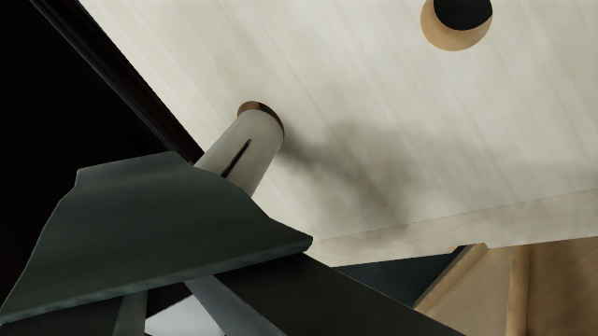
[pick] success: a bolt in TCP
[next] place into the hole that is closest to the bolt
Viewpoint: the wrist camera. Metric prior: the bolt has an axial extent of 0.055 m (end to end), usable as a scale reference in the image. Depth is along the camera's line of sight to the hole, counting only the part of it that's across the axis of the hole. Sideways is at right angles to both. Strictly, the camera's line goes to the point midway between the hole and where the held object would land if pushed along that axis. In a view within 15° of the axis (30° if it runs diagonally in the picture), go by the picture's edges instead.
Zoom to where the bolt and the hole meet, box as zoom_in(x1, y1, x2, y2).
zoom_in(200, 70, 350, 220)
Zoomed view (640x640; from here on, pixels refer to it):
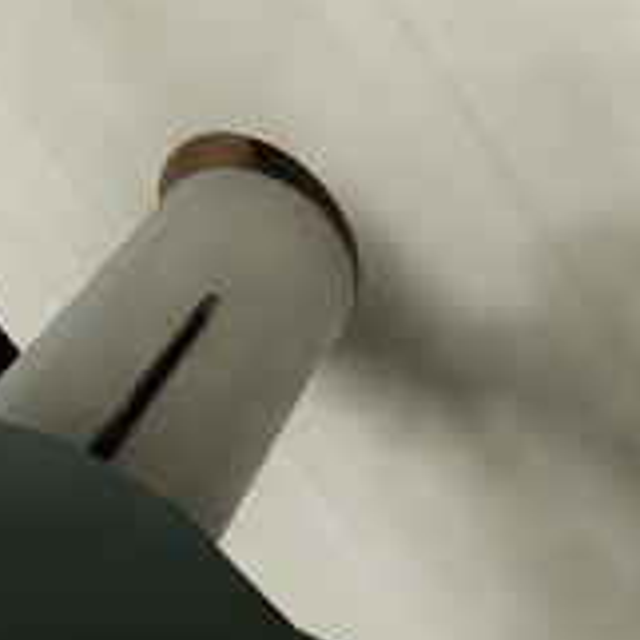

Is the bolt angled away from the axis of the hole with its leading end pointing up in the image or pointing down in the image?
Up

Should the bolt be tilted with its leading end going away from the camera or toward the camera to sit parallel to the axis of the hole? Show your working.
Leading end at (255, 259)
20 mm back along its center line: (119, 447)
If it were straight, that would be at (77, 437)
The difference has a component of 19.2 px toward the camera
At about 9.86 px/mm, that's 19.2 / 9.86 = 1.9 mm
Its back end leans asin(1.9 / 20) = 5° that way, so its leading end points away from the camera
=> Toward

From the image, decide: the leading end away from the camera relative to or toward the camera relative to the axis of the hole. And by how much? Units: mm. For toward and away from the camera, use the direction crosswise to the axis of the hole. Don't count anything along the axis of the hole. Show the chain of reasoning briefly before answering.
Leading end at (255, 259), hole at (256, 238)
Gap along the axis ≈ 2.4 mm
Pushed straight in, it lands at (273, 241)
Its miss has a component of 9.8 px toward the camera
Scale that way ≈ 10.15 px/mm
Offset = 9.8 / 10.15 = 1.0 mm
=> Toward, 1.0 mm
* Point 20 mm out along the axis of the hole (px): (82, 408)
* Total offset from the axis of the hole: 1.4 mm
